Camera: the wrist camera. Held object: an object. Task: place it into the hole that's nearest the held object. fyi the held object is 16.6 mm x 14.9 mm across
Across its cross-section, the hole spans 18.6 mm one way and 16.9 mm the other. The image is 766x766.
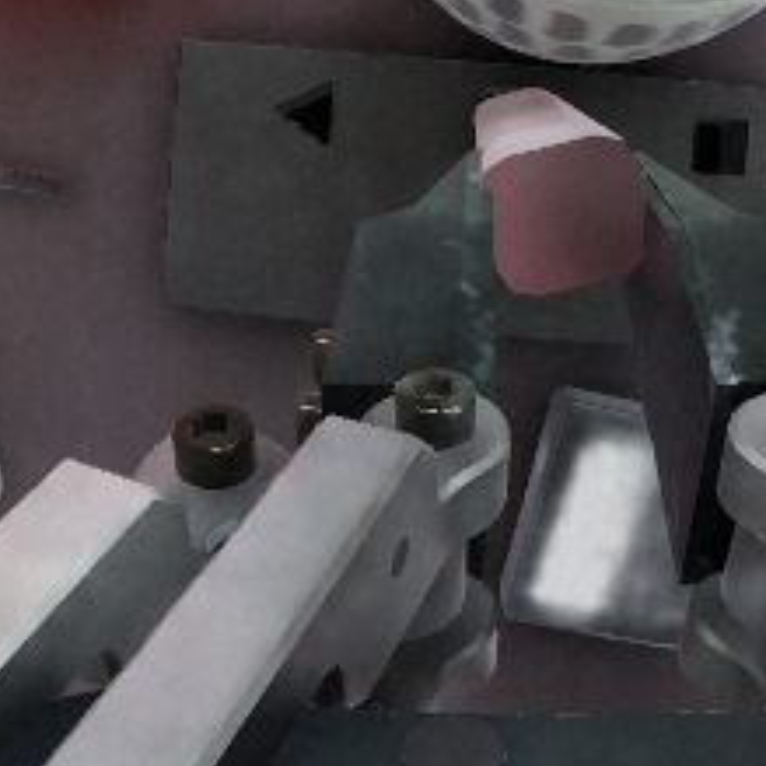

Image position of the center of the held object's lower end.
[518, 128]

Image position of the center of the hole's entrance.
[518, 128]

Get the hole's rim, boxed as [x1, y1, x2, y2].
[472, 86, 564, 171]

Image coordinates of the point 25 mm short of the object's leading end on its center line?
[524, 139]

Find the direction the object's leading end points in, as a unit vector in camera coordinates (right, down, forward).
[0.03, -0.11, 0.99]

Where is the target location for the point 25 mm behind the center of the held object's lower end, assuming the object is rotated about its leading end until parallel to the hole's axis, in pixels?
[530, 122]

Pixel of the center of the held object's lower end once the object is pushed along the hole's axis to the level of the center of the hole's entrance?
[517, 128]

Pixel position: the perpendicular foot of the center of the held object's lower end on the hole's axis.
[519, 128]

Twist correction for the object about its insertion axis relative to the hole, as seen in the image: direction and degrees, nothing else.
clockwise 18°

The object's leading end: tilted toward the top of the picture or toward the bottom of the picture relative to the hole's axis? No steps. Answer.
Up

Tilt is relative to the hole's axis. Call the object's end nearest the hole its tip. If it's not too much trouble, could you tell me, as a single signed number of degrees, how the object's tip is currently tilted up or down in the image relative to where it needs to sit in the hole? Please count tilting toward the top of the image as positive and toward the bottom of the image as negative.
+7°

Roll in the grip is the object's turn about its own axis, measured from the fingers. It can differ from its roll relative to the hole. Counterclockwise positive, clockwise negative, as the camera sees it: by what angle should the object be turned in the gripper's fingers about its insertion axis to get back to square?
-16°

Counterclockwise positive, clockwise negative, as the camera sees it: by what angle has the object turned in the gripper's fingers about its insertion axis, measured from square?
16°

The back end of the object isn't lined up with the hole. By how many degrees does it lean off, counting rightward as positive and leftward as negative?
-2°

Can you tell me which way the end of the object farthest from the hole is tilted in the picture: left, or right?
Left
